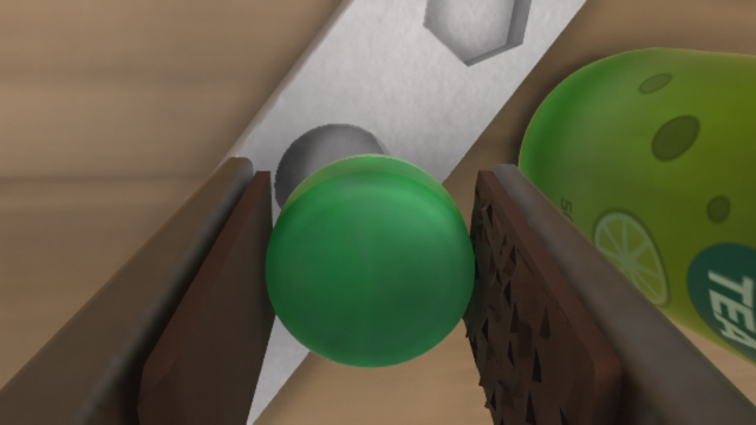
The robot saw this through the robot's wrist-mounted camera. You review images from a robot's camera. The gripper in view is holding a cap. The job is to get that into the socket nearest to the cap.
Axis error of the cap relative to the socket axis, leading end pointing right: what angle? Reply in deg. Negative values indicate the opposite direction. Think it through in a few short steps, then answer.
Leading end at [370, 242]
10 mm back along its center line: [370, 265]
If it were straight, that would be at [386, 263]
The difference has a component of 15.8 px left
At about 6.7 px/mm, that's 15.8 / 6.7 = 2.4 mm
Its back end leans asin(2.4 / 10) = 14° that way, so its leading end points right
=> 14
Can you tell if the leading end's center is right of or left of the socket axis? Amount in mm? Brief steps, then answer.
Leading end at [370, 242], socket at [337, 186]
Gap along the axis ≈ 50.7 mm
Pushed straight in, it lands at [321, 176]
Its miss has a component of 16.0 px left
Scale that way ≈ 4.06 px/mm
Offset = 16.0 / 4.06 = 3.9 mm
=> 3.9 mm left
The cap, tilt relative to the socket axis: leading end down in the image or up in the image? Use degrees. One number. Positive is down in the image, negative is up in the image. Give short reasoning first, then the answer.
Leading end at [370, 242]
10 mm back along its center line: [370, 265]
If it were straight, that would be at [386, 263]
The difference has a component of 0.4 px down in the image
At about 6.45 px/mm, that's 0.4 / 6.45 = 0.1 mm
Its back end leans asin(0.1 / 10) = 1° that way, so its leading end points up in the image
=> -1
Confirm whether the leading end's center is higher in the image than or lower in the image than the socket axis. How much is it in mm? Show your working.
Leading end at [370, 242], socket at [337, 186]
Gap along the axis ≈ 50.7 mm
Pushed straight in, it lands at [321, 176]
Its miss has a component of 10.5 px up in the image
Scale that way ≈ 4.0 px/mm
Offset = 10.5 / 4.0 = 2.6 mm
=> 2.6 mm higher
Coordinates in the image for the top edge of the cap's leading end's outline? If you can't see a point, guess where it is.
[370, 152]
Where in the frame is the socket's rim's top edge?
[336, 123]
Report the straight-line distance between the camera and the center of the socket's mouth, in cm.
14.3 cm
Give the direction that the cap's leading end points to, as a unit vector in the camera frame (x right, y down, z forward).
[-0.01, -0.28, 0.96]
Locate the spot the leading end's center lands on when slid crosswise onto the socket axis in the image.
[393, 255]
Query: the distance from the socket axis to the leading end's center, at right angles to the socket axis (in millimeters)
4.7
